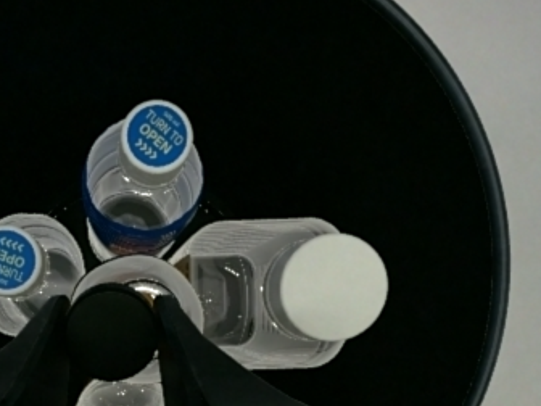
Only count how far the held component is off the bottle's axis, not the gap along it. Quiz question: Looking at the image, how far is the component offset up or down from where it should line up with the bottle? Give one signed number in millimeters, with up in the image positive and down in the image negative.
-2 mm

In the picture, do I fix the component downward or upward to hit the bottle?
Fix it upward in the picture.

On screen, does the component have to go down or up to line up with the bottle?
Up

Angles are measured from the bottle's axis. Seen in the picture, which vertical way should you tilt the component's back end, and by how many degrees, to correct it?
Up, 11.1°

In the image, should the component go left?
No
